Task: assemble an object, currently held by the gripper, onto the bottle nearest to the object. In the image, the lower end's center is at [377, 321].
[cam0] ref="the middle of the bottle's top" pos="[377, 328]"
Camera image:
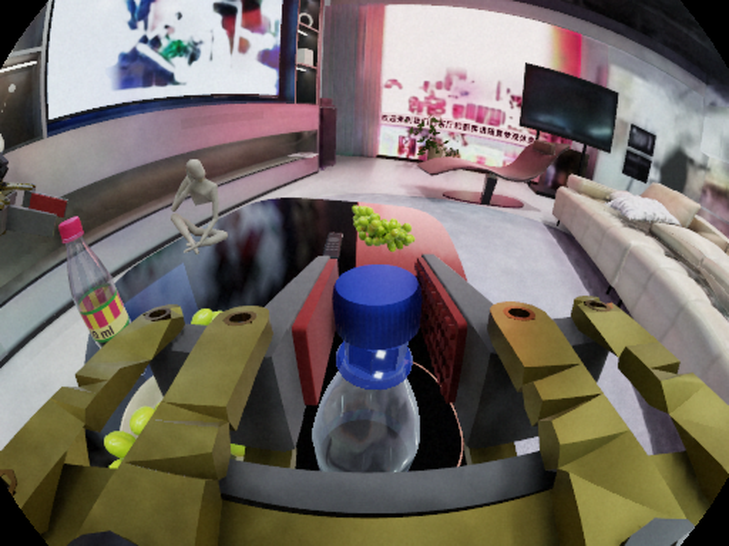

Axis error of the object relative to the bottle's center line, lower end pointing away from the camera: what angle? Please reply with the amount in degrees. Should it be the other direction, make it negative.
-3

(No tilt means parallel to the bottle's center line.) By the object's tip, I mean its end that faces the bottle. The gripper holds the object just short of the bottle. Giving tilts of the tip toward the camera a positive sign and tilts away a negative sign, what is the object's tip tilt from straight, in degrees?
+3°

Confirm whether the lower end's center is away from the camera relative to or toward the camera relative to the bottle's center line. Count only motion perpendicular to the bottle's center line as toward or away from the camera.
Toward

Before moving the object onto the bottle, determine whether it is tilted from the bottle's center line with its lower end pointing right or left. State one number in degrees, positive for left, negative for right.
-5

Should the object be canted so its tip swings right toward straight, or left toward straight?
Left

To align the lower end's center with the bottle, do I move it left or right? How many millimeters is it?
0.2 mm right
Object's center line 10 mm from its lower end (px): [376, 297]
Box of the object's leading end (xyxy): [334, 298, 420, 350]
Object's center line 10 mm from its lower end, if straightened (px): [379, 298]
